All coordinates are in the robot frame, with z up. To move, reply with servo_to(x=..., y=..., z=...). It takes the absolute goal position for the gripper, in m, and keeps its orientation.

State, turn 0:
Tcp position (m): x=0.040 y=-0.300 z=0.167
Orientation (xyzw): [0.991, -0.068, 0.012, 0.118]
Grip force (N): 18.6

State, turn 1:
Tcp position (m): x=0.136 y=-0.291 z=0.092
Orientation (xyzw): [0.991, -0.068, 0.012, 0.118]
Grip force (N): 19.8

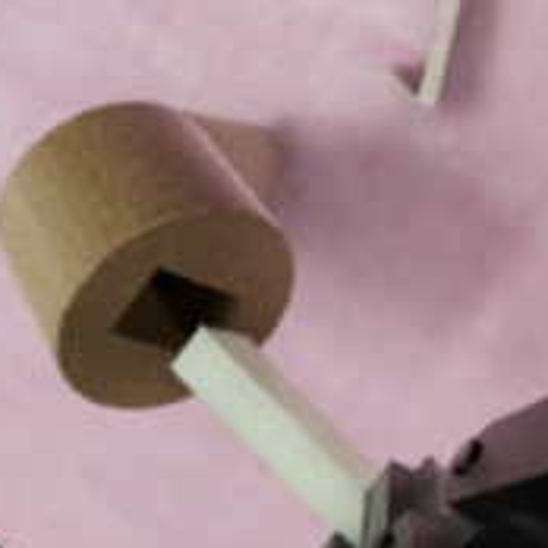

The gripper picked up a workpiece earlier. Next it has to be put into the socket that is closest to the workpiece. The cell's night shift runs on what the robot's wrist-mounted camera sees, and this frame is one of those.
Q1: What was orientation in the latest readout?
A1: [0.991, -0.068, 0.012, 0.118]

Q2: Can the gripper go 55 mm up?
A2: servo_to(x=0.136, y=-0.291, z=0.147)
